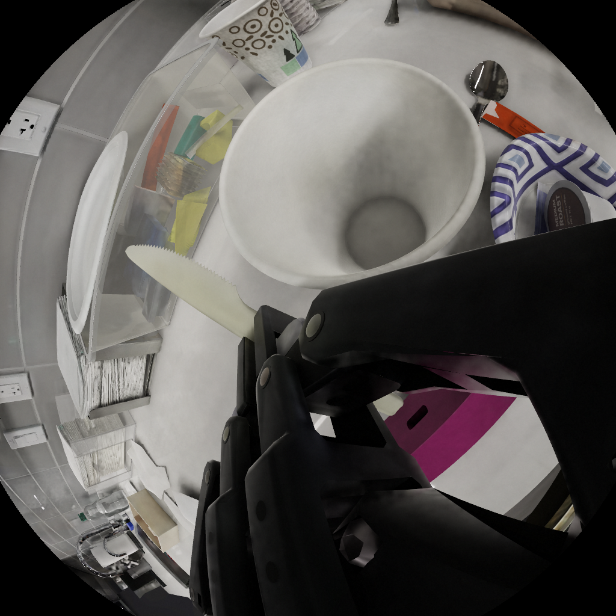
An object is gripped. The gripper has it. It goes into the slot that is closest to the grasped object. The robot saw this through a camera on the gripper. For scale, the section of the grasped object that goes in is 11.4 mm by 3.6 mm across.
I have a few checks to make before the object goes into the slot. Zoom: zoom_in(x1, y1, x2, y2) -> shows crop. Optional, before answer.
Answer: zoom_in(370, 380, 470, 480)
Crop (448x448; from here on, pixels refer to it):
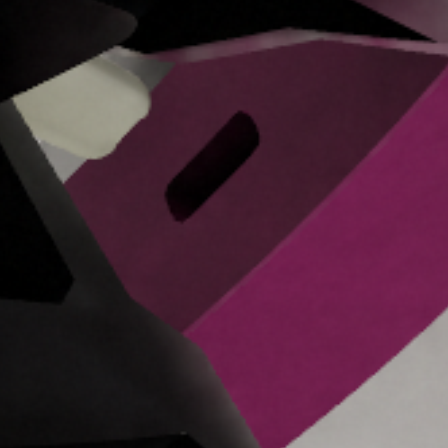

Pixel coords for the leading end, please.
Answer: (126, 126)

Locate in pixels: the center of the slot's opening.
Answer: (211, 167)

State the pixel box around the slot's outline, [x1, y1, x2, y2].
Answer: [161, 103, 265, 229]

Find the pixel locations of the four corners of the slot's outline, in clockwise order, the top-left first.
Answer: (244, 103), (265, 140), (177, 229), (161, 190)

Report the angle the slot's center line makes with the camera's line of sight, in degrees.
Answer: 49

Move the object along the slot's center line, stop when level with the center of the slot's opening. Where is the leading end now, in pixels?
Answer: (231, 178)

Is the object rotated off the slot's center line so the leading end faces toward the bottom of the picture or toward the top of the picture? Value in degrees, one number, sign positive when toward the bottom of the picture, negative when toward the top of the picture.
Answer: 0

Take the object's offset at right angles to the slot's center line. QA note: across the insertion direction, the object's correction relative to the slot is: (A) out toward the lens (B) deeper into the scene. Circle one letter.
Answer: B
